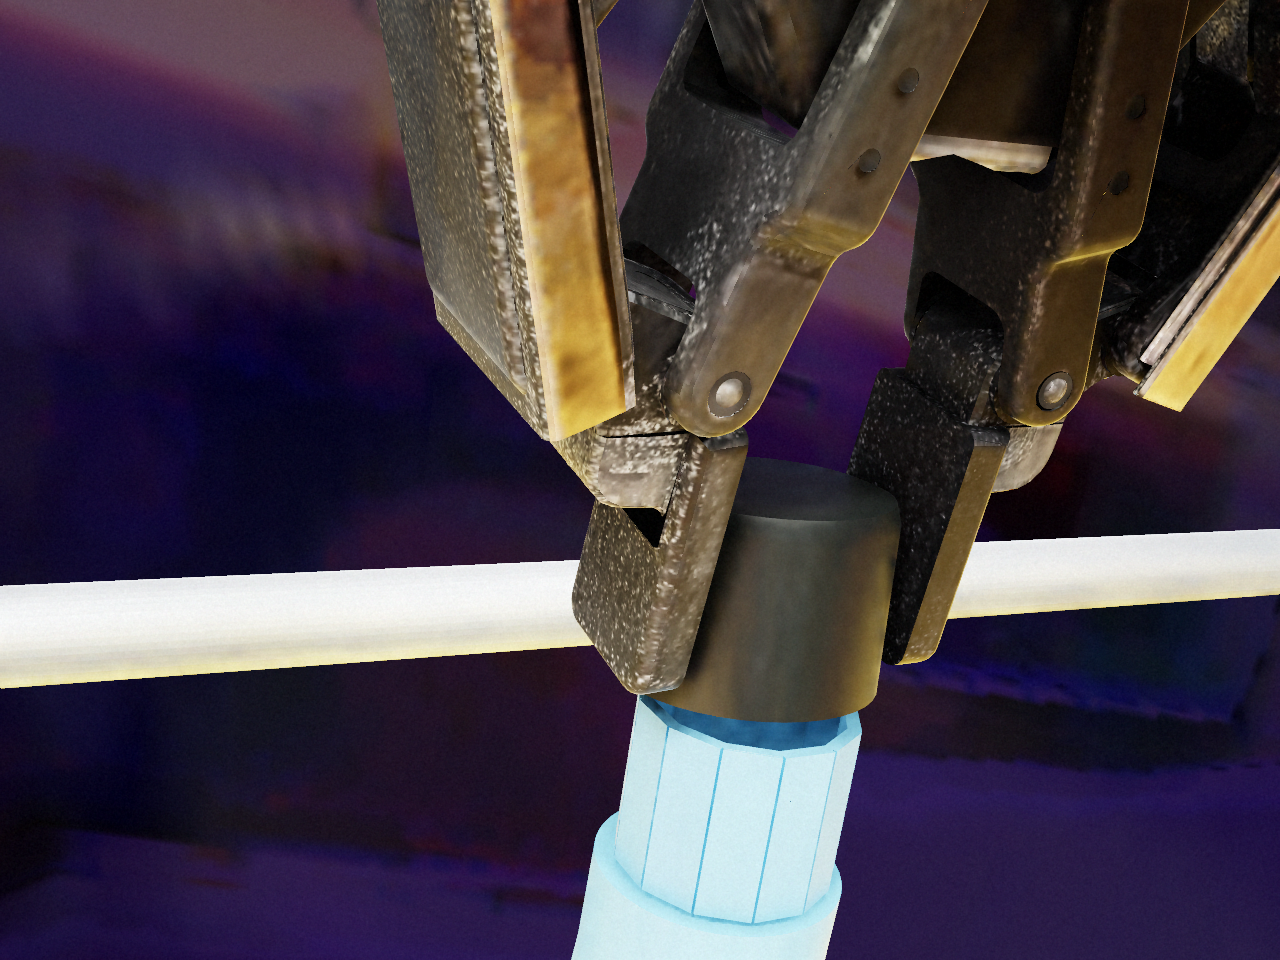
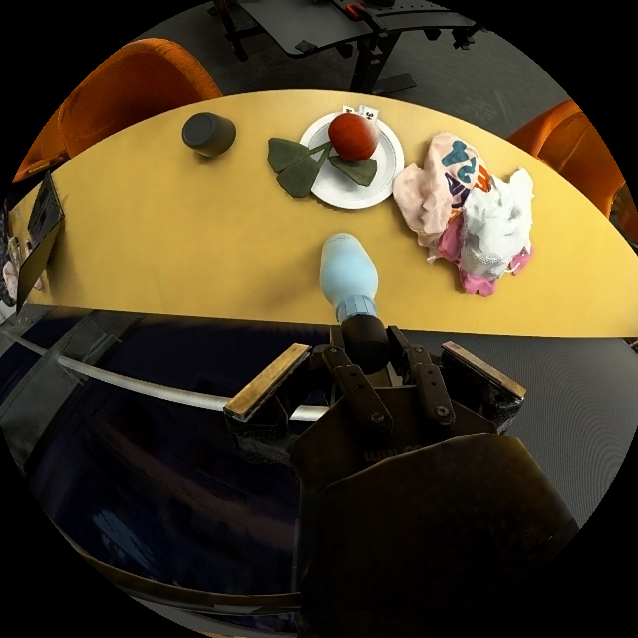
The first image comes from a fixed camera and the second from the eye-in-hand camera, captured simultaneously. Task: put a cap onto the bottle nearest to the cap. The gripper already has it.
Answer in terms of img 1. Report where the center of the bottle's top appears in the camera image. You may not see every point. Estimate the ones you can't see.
(749, 701)

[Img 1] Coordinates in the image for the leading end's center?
(743, 673)

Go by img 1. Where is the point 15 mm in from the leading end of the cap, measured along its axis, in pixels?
(754, 570)

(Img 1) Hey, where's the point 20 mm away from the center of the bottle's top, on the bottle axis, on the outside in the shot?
(774, 569)

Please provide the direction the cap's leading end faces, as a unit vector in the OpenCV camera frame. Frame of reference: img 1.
[-0.09, 0.97, 0.22]

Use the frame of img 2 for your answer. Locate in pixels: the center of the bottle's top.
(359, 329)

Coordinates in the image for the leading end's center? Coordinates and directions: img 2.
(361, 333)

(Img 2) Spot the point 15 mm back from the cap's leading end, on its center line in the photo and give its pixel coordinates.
(363, 347)

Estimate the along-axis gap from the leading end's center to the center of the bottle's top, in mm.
3.7 mm

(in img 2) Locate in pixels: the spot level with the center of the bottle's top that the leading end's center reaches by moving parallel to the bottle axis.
(360, 331)

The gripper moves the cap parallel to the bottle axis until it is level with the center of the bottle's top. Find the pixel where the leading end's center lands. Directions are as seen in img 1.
(739, 696)

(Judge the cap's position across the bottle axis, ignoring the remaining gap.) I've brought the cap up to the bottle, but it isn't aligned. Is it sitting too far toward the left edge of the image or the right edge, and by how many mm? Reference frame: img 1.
The left edge, 1.6 mm

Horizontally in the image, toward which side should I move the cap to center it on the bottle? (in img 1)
The right.

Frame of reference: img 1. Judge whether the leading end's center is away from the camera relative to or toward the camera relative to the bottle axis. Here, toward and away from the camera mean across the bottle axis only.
away

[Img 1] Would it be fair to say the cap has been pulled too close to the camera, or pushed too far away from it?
pushed

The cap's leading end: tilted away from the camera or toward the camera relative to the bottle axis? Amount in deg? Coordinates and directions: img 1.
toward, 5°

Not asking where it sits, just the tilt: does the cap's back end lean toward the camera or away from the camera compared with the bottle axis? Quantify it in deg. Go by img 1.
away, 5°

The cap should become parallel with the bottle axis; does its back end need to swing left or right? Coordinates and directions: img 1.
right

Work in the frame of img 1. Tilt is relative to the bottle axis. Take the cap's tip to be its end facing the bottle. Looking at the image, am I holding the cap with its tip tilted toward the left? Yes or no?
No
